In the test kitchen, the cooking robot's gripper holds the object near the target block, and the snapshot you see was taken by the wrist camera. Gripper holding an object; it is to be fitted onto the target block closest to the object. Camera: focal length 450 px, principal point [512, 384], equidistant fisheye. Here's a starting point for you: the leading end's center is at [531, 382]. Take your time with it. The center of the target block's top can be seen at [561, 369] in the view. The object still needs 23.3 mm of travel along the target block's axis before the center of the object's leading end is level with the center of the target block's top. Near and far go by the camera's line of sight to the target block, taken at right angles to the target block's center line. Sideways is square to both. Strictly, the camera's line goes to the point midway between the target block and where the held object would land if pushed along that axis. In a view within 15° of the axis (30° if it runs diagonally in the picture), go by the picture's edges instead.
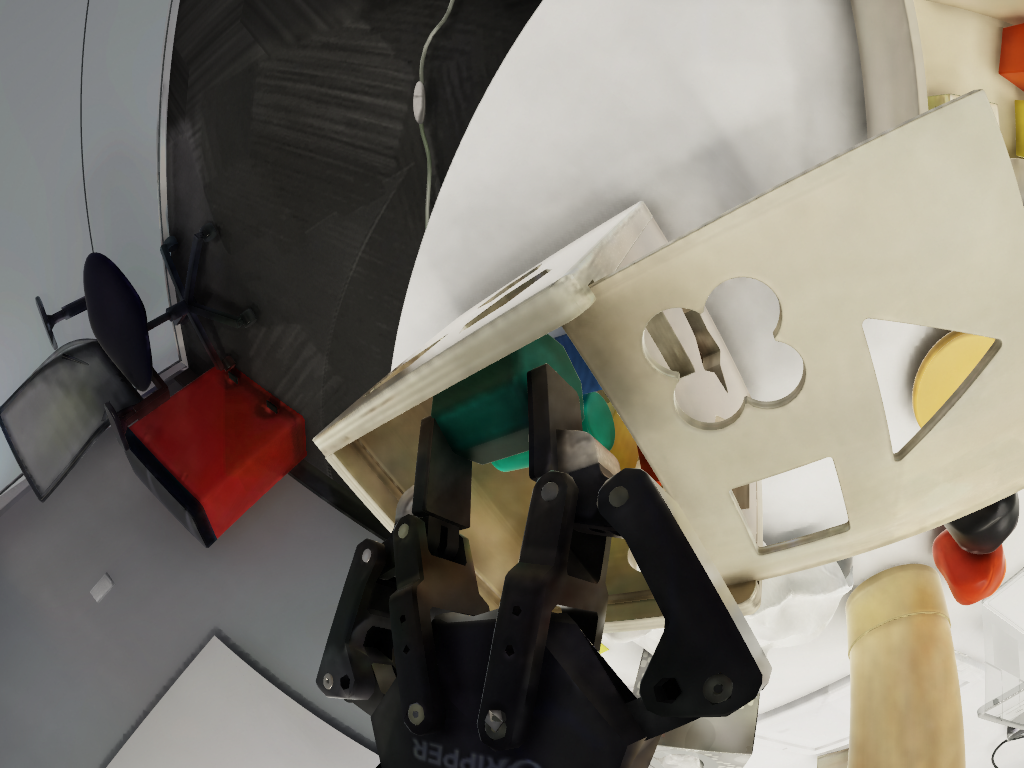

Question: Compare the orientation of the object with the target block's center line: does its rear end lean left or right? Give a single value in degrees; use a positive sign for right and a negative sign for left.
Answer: -10
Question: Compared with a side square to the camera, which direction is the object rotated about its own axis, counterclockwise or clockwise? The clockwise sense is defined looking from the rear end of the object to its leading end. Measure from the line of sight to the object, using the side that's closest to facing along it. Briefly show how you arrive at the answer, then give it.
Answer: Across its leading end, its midline runs from [520, 360] to [542, 403]
Square to the camera, that would run from [517, 362] to [545, 401]
So it's rolled about 11° clockwise
So: Clockwise
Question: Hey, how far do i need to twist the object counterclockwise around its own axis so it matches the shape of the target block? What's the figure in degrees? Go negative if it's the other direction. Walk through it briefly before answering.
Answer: Across its leading end, its midline runs from [520, 360] to [542, 403]
Matched to the target block, that would run from [523, 359] to [539, 404]
So it's rolled about 8° counterclockwise
So: -8
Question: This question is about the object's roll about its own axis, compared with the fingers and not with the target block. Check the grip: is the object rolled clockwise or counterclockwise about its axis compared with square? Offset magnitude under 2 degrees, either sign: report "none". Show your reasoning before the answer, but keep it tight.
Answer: Across its leading end, its midline runs from [520, 360] to [542, 403]
Square in the fingers, that would run from [520, 360] to [541, 403]
So it's rolled about 1° counterclockwise
So: none
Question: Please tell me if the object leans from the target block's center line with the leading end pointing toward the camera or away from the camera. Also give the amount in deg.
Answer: Away, 6 degrees
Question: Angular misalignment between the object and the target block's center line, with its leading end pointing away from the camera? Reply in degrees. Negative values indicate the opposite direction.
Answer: 6
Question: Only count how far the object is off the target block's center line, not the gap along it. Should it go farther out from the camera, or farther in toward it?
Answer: Farther out from the camera, 2.5 mm.
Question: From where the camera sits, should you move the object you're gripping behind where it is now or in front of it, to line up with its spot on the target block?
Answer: Behind
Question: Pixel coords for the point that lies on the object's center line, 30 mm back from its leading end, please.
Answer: [492, 410]
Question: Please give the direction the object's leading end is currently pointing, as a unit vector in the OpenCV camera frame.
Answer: [0.48, -0.32, 0.82]
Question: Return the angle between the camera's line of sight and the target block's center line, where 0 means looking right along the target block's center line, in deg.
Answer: 34 degrees
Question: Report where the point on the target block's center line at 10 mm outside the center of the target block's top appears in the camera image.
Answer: [554, 380]
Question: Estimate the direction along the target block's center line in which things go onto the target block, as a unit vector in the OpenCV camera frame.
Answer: [0.39, -0.49, 0.78]
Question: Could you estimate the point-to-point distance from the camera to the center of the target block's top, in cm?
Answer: 19.8 cm
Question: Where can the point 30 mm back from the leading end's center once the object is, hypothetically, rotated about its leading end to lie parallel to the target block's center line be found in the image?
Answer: [500, 424]
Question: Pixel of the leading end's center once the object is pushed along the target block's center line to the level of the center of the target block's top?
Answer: [550, 355]
